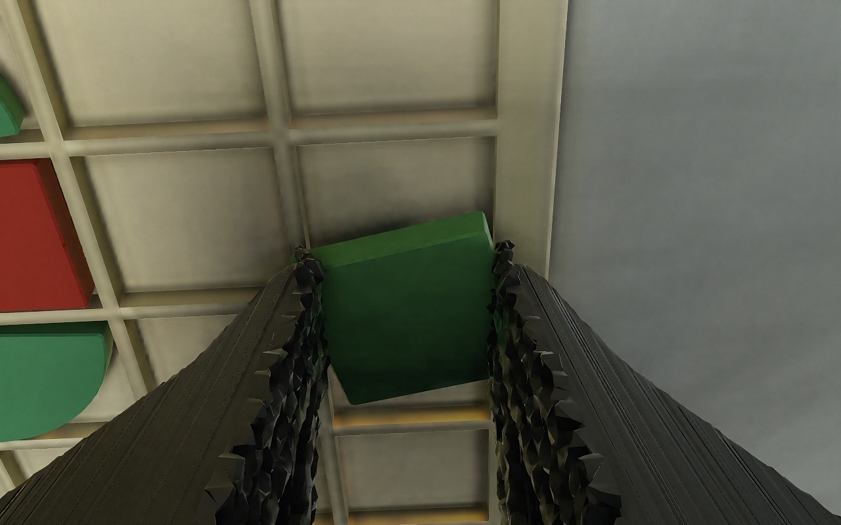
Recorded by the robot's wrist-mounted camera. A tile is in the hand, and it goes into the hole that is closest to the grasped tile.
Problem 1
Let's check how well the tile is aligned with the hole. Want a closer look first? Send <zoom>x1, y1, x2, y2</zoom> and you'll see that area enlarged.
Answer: <zoom>100, 0, 570, 470</zoom>
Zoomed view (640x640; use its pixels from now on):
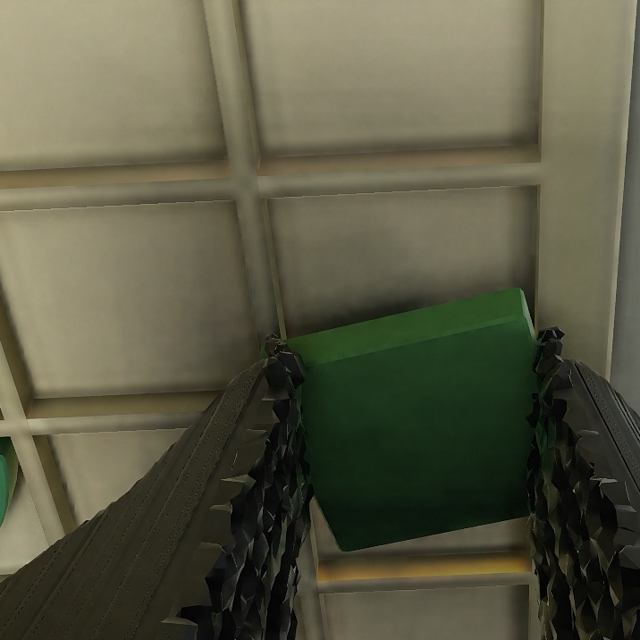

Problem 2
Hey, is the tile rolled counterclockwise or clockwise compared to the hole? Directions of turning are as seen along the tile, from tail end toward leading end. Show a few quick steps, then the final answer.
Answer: Across its leading end, its midline runs from [303, 438] to [550, 385]
Matched to the hole, that would run from [296, 417] to [552, 407]
So it's rolled about 13° counterclockwise
Answer: Counterclockwise

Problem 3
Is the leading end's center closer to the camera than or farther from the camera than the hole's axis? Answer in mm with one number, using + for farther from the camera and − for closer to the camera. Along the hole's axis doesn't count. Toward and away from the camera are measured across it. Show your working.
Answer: Leading end at [424, 412], hole at [407, 303]
Gap along the axis ≈ 10.2 mm
Pushed straight in, it lands at [423, 349]
Its miss has a component of 45.9 px farther from the camera
Scale that way ≈ 7.44 px/mm
Offset = 45.9 / 7.44 = 6.2 mm
Answer: 6.2

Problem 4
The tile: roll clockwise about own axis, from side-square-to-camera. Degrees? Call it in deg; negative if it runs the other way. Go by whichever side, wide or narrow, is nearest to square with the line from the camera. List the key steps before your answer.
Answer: Across its leading end, its midline runs from [303, 438] to [550, 385]
Square to the camera, that would run from [296, 414] to [552, 410]
So it's rolled about 15° counterclockwise
Answer: -15

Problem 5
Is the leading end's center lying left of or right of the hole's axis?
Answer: Right

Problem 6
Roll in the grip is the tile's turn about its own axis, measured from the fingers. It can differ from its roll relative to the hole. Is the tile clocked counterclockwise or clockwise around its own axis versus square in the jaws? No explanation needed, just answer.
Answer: Counterclockwise

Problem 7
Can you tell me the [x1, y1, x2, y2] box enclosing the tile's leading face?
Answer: [258, 283, 575, 522]

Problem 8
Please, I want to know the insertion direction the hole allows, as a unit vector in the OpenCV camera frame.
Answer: [-0.02, -0.64, 0.77]

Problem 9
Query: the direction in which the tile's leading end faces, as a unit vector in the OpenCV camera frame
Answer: [-0.02, -0.63, 0.78]
